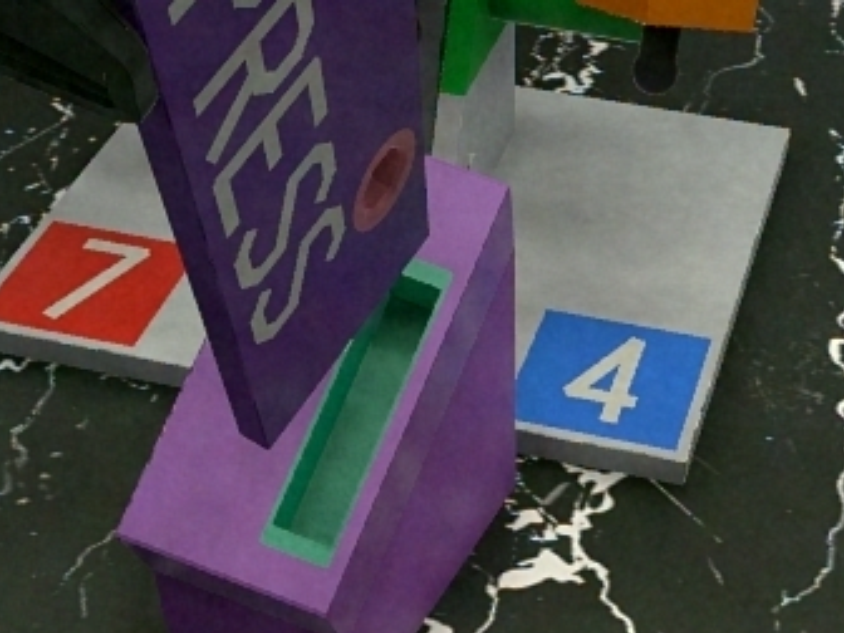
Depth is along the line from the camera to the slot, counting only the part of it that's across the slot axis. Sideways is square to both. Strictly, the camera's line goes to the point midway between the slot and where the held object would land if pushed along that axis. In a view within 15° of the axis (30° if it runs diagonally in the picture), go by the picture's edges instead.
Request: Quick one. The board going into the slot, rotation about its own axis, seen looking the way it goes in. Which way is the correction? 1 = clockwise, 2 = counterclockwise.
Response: 2
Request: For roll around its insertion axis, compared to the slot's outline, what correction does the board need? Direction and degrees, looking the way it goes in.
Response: Counterclockwise 10°
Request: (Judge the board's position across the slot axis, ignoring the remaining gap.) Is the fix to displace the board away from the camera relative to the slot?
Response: No
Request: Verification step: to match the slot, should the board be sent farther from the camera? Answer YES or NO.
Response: NO
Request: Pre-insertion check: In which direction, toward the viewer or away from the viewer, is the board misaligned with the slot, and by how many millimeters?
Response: Away from the viewer, 1.4 mm
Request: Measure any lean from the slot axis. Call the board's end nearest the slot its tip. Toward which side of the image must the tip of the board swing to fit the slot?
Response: Right
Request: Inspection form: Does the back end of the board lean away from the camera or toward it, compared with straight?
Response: The back end leans 7° away from the camera.
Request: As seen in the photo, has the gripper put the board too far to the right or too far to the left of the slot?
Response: It has put it too far to the right.
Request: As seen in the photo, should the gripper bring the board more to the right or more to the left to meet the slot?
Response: It should bring it more to the left.
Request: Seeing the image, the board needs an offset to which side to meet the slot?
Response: The left
